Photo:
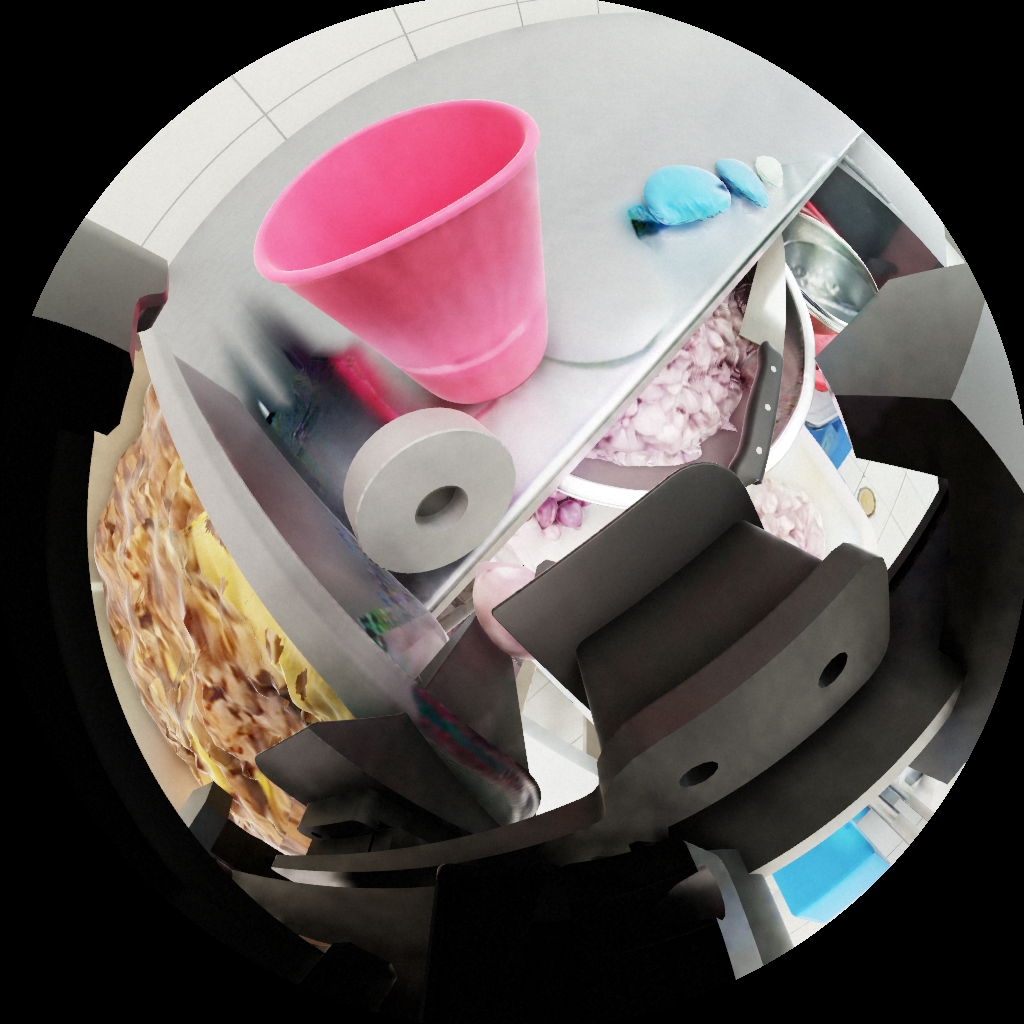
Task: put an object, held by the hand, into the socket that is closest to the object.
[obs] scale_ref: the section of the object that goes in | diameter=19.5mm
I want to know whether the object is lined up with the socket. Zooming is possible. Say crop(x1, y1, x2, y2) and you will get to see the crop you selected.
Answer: crop(350, 440, 530, 620)
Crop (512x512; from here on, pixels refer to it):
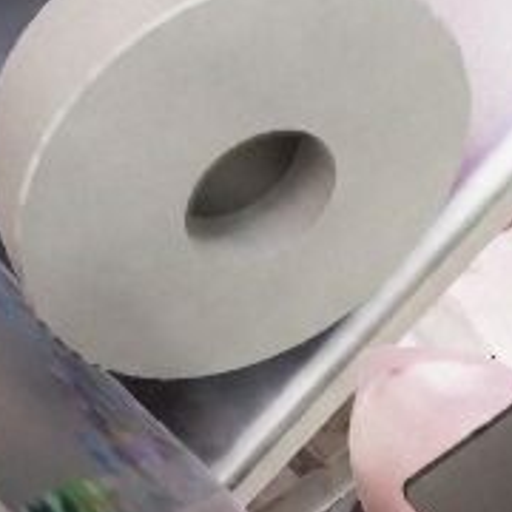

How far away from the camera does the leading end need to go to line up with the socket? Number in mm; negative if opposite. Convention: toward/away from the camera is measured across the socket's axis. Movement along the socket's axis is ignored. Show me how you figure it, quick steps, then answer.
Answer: Leading end at (373, 355), socket at (262, 199)
Gap along the axis ≈ 27.8 mm
Pushed straight in, it lands at (261, 202)
Its miss has a component of 1.4 px farther from the camera
Scale that way ≈ 5.37 px/mm
Offset = 1.4 / 5.37 = 0.3 mm
So: -0.3

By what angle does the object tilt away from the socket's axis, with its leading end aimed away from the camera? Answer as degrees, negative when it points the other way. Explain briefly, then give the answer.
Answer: If it were straight, the object would be seen about 58° from end-on
It's seen about 66° from end-on
Its tail end leans 66 - 58 = 8° farther from the camera, so its leading end points closer to the camera
So: -8

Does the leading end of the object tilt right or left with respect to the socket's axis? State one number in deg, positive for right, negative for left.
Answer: -2
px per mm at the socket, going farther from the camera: 5.4
